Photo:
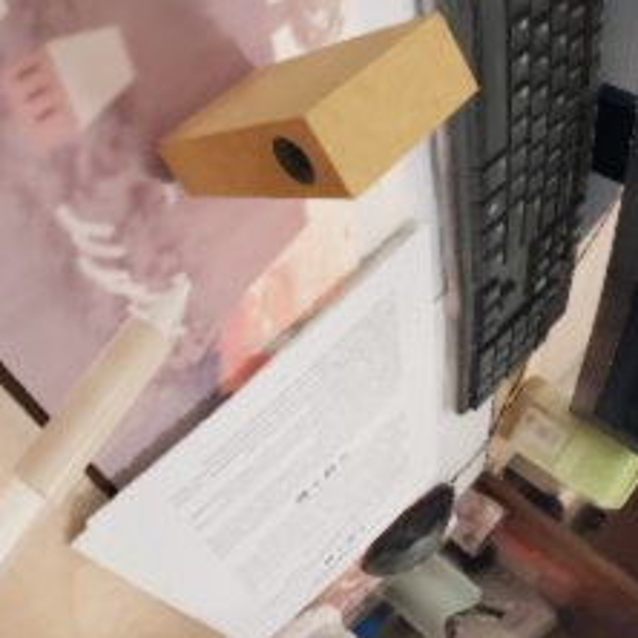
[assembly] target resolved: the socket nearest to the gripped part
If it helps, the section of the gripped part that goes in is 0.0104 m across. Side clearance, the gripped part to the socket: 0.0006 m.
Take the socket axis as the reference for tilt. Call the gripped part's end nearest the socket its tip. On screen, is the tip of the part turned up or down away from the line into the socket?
up
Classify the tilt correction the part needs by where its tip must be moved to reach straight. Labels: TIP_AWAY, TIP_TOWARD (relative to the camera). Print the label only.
TIP_TOWARD
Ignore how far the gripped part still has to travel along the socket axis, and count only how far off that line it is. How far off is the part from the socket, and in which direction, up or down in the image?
5 mm down
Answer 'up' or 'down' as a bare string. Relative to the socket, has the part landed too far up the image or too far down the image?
down
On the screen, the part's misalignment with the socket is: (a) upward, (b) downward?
(b) downward
